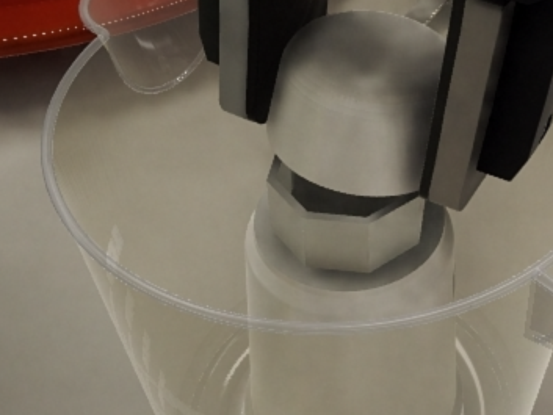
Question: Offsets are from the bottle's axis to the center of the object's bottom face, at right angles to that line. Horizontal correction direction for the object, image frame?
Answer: left
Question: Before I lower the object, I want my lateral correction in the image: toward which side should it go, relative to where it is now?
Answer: The left.
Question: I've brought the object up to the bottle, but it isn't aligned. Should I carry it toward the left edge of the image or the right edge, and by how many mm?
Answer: The left edge, 3 mm
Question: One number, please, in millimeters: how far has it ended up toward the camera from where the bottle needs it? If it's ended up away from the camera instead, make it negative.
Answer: -5 mm
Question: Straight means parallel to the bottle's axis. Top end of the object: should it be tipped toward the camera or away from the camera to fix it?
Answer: toward
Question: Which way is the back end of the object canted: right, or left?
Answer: It's canted right.
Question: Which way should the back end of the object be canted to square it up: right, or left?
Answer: It should be canted left.
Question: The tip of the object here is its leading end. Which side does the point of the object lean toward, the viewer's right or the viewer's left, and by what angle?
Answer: The viewer's left, 7°
